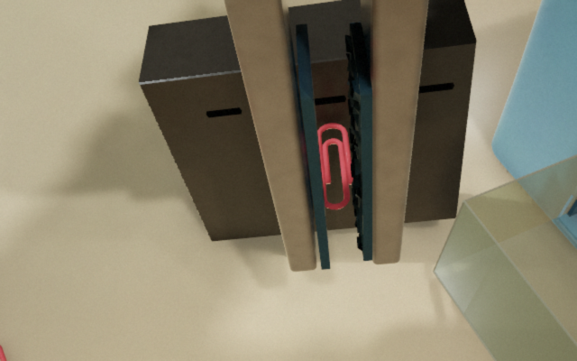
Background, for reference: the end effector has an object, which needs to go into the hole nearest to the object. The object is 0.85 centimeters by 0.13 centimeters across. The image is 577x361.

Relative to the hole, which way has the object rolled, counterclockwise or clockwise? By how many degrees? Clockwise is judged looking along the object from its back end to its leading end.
Clockwise, 1°
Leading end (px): (330, 123)
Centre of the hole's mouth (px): (327, 100)
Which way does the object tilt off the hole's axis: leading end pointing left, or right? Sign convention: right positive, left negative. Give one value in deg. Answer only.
-1
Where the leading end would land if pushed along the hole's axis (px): (330, 121)
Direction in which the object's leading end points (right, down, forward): [-0.03, -0.74, 0.67]
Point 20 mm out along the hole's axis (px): (332, 160)
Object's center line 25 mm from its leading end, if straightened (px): (336, 199)
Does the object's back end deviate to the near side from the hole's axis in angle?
Yes
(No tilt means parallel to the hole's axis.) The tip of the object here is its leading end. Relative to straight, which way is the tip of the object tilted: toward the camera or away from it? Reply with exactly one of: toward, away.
away
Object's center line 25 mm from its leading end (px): (337, 194)
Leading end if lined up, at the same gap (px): (327, 102)
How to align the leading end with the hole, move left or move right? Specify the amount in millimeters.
Left, 0.2 mm
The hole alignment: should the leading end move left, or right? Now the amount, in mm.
Left, 0.2 mm
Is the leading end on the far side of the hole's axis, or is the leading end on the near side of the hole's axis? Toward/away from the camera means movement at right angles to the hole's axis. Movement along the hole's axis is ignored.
Far side
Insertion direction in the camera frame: [-0.02, -0.79, 0.61]
